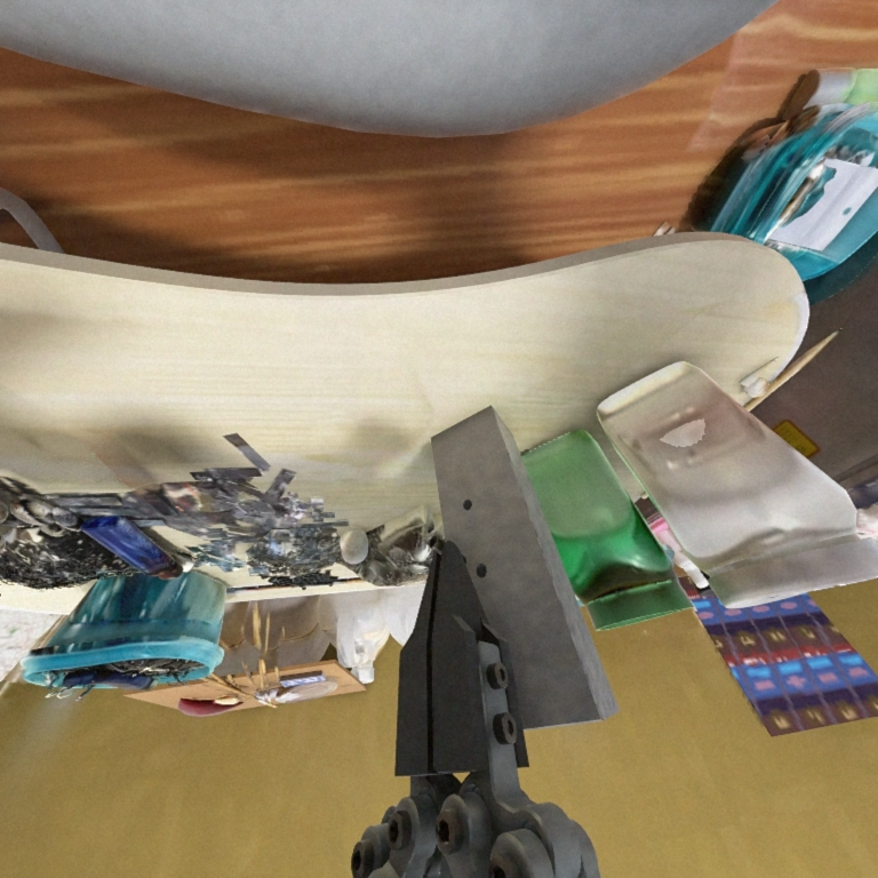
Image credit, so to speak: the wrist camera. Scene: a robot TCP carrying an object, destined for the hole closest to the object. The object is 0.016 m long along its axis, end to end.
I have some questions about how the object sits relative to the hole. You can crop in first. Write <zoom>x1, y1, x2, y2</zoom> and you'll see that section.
<zoom>380, 510, 500, 630</zoom>
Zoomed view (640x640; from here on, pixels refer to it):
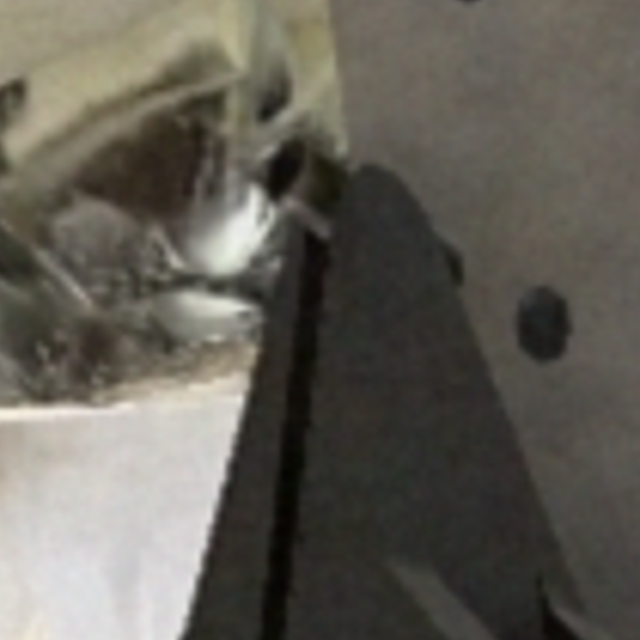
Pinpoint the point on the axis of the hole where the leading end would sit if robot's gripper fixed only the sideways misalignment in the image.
(442, 274)
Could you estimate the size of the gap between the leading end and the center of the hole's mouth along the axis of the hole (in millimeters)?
17 mm
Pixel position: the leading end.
(443, 274)
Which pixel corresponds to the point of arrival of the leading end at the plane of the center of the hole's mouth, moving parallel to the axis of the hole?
(544, 324)
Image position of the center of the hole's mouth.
(542, 324)
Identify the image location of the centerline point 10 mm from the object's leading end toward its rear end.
(348, 211)
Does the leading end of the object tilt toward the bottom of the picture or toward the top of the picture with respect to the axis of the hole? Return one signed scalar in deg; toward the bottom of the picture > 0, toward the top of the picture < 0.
+6
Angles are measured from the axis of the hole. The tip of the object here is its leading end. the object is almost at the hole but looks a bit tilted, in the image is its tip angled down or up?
its tip is angled down.
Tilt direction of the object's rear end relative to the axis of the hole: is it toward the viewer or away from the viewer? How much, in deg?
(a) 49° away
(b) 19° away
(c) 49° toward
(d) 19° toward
b
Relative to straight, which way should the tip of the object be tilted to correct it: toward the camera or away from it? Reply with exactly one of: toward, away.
away
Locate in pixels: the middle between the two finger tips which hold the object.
(356, 152)
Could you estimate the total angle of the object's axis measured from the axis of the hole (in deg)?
20°
